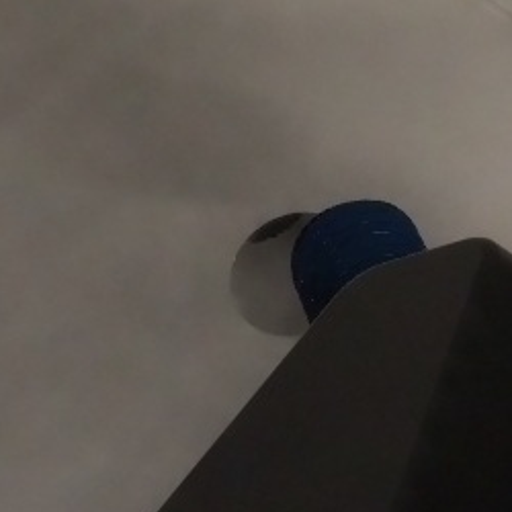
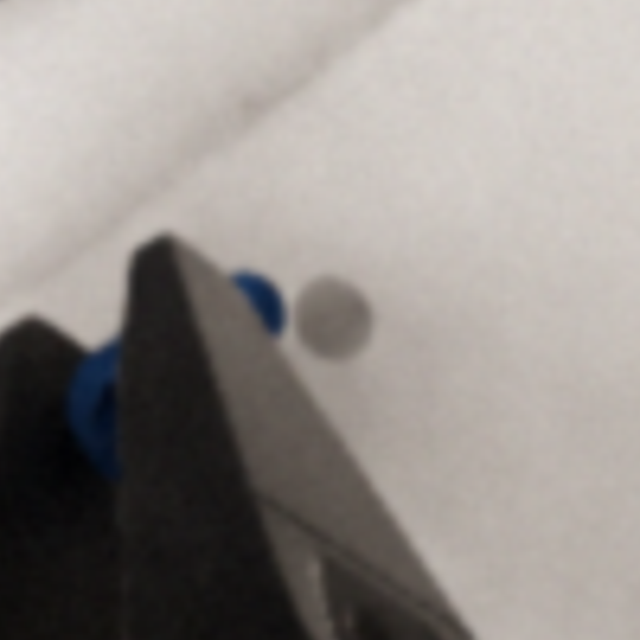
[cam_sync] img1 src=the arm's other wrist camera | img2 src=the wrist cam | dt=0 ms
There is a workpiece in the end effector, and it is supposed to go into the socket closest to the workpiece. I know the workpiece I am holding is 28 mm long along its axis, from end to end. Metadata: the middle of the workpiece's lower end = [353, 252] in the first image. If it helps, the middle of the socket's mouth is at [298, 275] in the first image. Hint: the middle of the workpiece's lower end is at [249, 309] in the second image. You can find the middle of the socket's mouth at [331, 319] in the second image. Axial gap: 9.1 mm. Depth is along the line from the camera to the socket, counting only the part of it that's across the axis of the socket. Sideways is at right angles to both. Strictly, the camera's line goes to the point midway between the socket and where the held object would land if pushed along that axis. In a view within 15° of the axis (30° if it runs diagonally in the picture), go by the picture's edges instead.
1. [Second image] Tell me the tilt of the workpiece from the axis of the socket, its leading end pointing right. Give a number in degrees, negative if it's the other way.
-3

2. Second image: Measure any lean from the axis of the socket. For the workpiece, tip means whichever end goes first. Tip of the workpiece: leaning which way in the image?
Left

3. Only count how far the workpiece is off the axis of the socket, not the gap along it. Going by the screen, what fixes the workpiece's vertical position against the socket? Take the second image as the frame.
Bring it lower

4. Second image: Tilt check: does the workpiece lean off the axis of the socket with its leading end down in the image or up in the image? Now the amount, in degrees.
Up, 3 degrees

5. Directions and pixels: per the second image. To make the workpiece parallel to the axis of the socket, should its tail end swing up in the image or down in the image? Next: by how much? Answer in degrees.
Up, 3 degrees
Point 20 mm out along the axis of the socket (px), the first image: [381, 437]
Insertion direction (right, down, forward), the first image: [-0.26, -0.35, 0.90]
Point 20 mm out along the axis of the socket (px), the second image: [256, 380]
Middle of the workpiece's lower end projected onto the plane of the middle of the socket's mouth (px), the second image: [283, 285]
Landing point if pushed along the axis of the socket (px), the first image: [317, 189]

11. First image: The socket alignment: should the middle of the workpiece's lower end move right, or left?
Left

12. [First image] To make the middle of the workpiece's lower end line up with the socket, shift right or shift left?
Left
